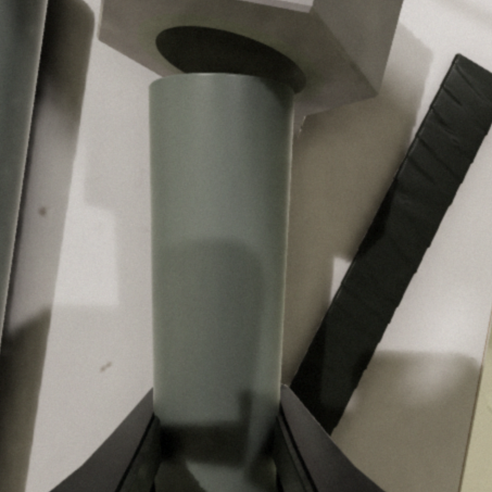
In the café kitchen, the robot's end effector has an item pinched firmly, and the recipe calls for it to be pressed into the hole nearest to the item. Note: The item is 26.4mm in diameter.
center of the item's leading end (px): [222, 91]
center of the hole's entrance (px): [231, 67]
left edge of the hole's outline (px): [155, 45]
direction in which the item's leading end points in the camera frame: [0.03, -0.98, -0.18]
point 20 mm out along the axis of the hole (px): [206, 175]
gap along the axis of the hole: 4.5 mm
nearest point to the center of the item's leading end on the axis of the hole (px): [226, 92]
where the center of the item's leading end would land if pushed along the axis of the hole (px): [228, 67]
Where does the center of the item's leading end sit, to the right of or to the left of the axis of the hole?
left
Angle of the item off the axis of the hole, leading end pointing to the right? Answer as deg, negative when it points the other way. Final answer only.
-13
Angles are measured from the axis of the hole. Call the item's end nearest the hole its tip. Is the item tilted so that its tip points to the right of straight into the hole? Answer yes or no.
no
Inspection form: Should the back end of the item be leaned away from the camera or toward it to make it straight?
The back end should be leaned 4° toward the camera.
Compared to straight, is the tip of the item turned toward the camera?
Yes
